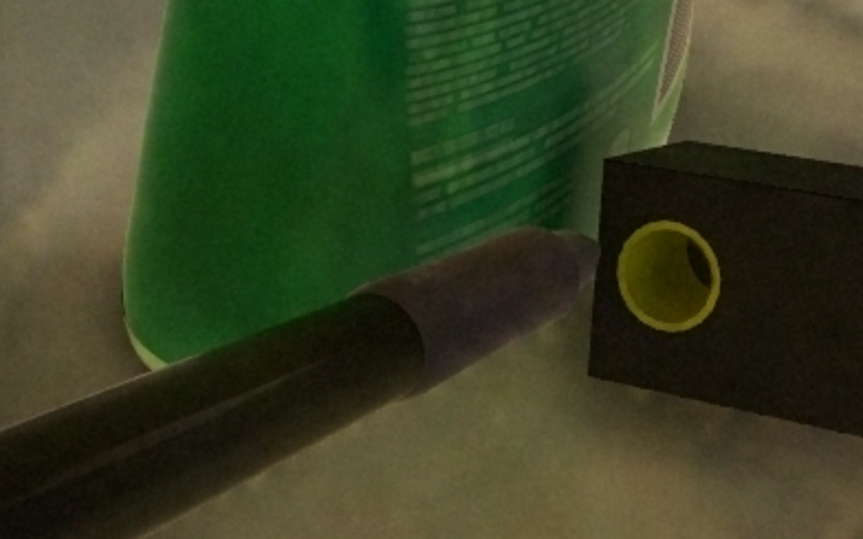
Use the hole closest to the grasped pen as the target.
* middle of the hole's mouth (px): [667, 276]
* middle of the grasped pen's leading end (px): [591, 249]
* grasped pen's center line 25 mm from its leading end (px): [494, 293]
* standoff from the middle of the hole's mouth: 14.3 mm
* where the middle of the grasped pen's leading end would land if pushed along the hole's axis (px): [641, 231]
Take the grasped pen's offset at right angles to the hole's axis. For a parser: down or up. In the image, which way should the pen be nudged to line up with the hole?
down
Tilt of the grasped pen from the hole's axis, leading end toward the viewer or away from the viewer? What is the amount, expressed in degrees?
3° away
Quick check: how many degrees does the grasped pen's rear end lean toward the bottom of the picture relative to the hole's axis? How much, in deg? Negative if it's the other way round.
+3
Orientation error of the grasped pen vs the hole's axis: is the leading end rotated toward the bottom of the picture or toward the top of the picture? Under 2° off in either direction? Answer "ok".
up
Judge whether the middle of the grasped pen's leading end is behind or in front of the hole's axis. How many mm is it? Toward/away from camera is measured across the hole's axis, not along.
1.2 mm behind
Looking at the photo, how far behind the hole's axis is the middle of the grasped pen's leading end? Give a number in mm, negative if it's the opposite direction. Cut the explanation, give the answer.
+1.2
